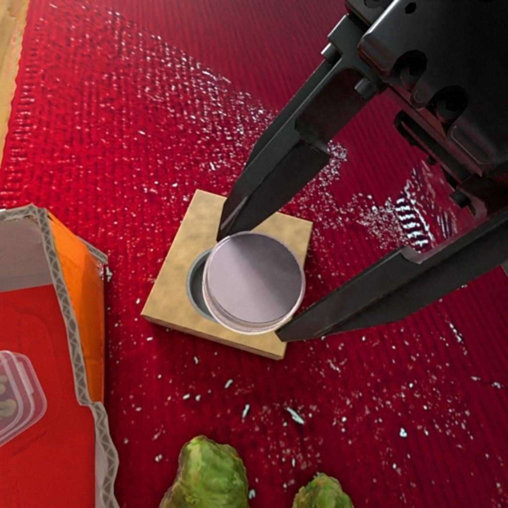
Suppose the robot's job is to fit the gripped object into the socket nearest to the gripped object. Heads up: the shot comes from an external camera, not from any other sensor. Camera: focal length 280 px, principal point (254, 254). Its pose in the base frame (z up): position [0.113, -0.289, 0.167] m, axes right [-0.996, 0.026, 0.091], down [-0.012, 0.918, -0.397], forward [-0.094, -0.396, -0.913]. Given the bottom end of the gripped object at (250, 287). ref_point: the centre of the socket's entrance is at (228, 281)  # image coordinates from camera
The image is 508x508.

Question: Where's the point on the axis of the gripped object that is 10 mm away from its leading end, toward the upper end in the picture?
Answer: (254, 278)

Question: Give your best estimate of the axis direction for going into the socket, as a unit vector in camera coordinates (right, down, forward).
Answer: [-0.09, 0.40, 0.91]

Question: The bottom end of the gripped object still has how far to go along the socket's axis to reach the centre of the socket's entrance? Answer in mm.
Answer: 36.1 mm

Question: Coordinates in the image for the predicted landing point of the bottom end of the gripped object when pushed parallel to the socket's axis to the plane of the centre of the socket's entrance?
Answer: (244, 307)

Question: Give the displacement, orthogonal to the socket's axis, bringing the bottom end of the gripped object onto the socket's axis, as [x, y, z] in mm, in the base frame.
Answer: [8.7, -13.7, 0.0]

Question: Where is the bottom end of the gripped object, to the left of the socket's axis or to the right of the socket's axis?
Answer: Right

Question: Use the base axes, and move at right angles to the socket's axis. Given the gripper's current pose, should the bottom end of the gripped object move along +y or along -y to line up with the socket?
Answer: -y

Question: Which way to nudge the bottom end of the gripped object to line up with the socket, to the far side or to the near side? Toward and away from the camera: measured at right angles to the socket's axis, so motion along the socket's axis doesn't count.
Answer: Far side

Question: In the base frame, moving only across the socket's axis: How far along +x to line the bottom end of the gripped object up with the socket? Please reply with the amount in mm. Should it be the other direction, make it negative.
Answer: 8.7

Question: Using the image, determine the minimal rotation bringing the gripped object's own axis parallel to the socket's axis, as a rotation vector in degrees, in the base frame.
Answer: [-2, 6, 0]
